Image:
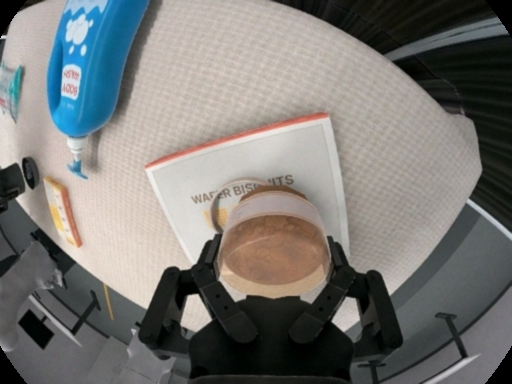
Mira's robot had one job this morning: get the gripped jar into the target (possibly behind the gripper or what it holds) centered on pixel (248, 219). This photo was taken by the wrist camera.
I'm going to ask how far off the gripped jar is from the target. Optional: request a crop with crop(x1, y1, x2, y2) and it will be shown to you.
crop(150, 130, 380, 360)
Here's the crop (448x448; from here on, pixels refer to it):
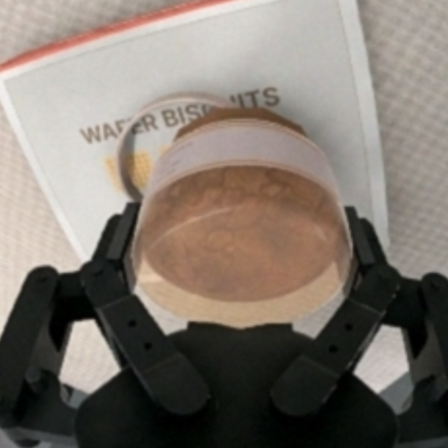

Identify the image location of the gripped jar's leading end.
[241, 174]

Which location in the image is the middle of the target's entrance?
[191, 173]

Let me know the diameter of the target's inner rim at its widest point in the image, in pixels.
150

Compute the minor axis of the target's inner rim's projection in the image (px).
126

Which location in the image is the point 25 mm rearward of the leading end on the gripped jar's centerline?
[241, 211]

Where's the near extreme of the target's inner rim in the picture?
[201, 104]

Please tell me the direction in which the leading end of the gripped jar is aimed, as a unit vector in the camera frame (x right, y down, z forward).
[0.06, -0.53, 0.84]

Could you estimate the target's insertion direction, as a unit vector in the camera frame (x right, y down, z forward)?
[0.12, -0.41, 0.91]

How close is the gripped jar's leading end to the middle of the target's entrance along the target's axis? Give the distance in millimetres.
8.9 mm

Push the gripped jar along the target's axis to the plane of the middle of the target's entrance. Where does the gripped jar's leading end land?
[242, 165]

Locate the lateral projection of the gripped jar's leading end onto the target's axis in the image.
[188, 182]

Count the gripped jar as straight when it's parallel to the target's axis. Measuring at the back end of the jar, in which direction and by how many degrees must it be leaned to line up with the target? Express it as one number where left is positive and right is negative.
+4.3°

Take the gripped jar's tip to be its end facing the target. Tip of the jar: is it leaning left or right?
Left.

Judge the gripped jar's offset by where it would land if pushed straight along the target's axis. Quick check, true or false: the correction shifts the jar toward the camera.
False

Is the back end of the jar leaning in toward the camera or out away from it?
away
